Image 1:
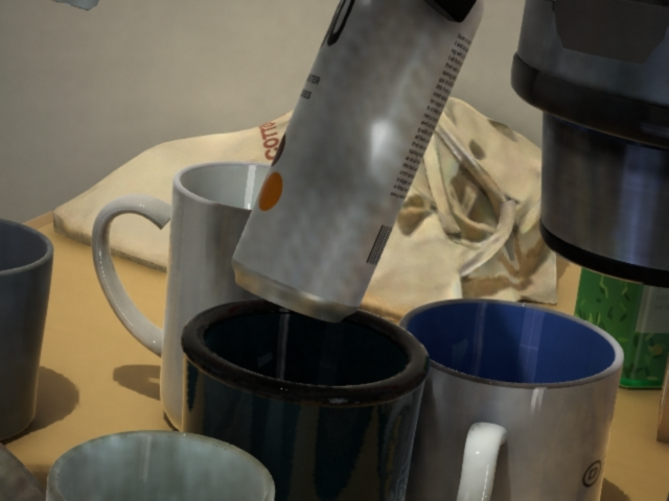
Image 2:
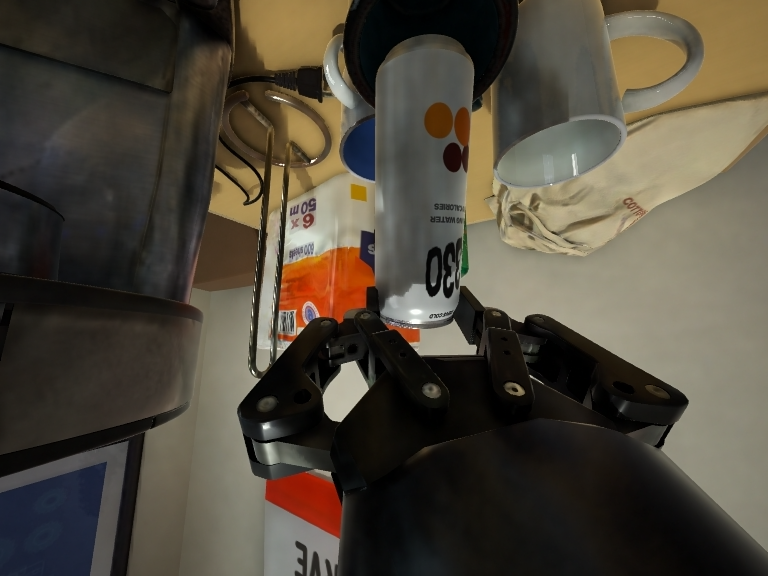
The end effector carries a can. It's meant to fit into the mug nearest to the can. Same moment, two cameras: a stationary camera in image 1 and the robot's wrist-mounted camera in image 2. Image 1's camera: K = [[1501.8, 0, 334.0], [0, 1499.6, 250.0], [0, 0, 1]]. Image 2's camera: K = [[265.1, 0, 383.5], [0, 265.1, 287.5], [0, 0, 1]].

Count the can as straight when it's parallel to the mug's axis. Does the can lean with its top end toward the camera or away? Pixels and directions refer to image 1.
away
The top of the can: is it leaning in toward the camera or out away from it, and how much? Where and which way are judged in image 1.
Out away from the camera, 13 degrees
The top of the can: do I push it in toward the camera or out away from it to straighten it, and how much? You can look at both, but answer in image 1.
In toward the camera, 13 degrees
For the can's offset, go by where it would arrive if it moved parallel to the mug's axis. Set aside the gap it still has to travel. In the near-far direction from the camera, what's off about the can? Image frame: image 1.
It's too near the camera.
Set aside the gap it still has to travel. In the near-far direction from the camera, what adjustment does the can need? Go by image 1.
Move it farther from the camera.
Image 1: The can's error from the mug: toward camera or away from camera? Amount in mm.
Toward camera, 12.1 mm.
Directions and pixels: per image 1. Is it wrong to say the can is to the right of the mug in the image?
Yes
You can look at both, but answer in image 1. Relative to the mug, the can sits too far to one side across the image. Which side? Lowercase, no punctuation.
left
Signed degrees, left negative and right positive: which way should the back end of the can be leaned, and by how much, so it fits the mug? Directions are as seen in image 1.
-15°
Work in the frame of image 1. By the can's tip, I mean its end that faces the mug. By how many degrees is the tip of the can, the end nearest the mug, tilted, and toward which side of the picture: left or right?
15° to the left
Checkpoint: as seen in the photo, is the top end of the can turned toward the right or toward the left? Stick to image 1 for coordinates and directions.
right
